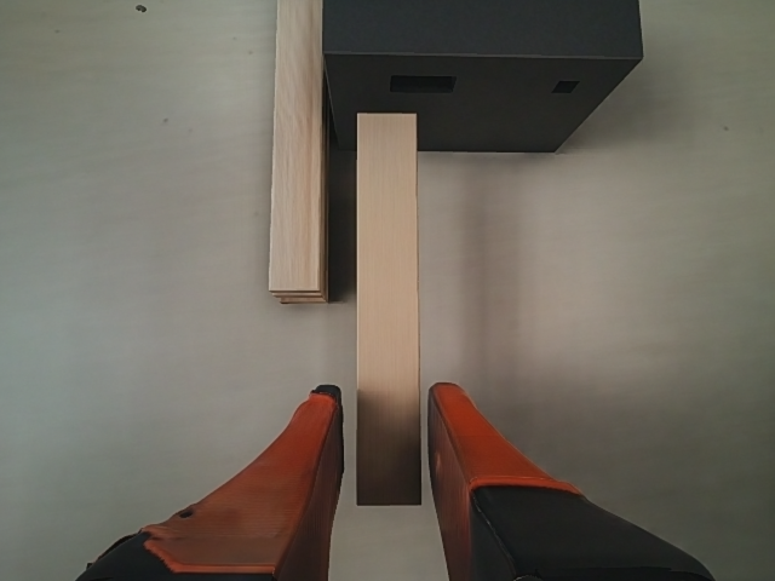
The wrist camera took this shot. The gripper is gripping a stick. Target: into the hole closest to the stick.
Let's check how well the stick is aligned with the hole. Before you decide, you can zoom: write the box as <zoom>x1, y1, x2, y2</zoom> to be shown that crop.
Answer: <zoom>220, 40, 580, 400</zoom>
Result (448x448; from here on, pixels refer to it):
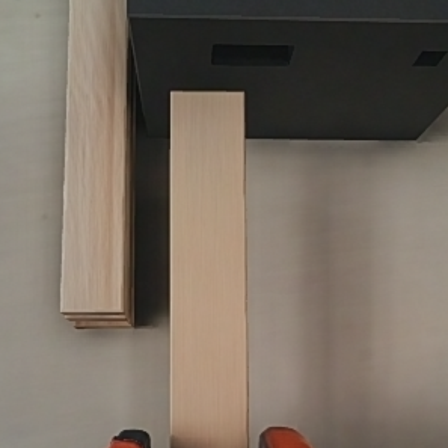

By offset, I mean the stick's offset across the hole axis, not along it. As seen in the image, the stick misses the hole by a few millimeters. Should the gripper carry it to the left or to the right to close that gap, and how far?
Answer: To the right, 10.6 mm

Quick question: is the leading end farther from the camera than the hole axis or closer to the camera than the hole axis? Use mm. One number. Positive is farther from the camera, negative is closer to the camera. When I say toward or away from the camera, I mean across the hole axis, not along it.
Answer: -0.6

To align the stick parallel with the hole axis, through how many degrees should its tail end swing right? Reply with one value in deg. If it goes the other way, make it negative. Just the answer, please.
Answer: 0

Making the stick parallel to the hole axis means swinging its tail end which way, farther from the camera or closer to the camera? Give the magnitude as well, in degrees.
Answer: closer, 1°

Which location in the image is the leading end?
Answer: (207, 97)

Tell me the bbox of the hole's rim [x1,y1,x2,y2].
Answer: [210, 44, 295, 66]

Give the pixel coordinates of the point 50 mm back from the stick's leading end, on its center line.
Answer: (208, 309)

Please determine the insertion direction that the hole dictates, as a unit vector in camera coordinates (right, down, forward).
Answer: [-0.01, -0.99, 0.13]

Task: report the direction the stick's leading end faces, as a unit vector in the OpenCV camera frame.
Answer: [0.00, -0.99, 0.11]

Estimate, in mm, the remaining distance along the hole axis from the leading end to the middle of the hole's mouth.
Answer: 10.3 mm

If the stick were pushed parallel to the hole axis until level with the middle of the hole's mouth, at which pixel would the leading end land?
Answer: (207, 55)
